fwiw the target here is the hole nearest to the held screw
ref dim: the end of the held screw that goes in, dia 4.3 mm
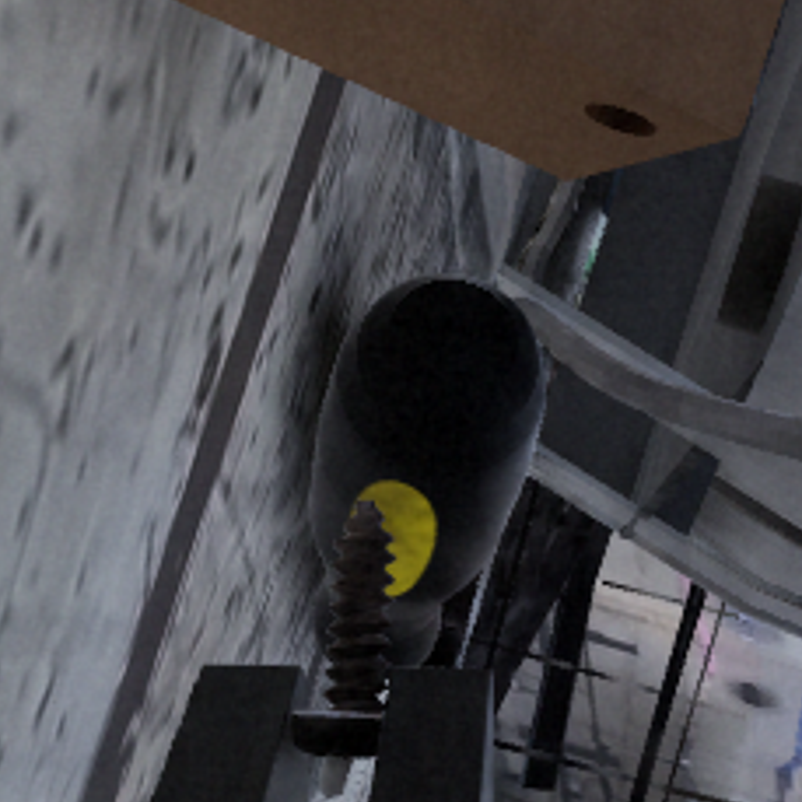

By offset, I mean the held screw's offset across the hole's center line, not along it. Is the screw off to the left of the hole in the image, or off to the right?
It's off to the left.

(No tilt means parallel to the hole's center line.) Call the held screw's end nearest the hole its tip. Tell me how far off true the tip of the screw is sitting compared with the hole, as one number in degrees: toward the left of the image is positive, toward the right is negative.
15.2°

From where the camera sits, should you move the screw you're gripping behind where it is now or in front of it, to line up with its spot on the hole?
In front
